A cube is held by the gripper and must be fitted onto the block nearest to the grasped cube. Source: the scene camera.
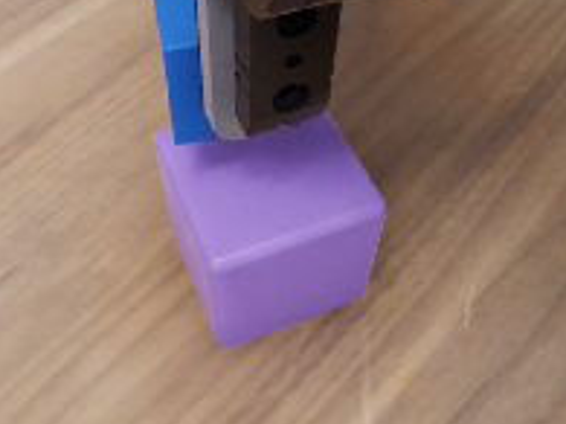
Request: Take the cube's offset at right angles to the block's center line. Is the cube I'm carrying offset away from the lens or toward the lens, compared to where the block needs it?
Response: It's offset away from the lens.

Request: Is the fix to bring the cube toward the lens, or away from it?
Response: Toward the lens, 5.5 mm.

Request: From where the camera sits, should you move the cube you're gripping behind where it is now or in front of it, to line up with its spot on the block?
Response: In front

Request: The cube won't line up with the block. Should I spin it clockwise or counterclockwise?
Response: Spin it 10° counterclockwise.

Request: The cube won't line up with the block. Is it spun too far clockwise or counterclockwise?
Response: It's spun 10° too far clockwise.

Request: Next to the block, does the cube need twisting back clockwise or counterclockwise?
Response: counterclockwise

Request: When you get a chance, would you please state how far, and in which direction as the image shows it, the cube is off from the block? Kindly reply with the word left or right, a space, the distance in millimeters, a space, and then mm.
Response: left 7.7 mm
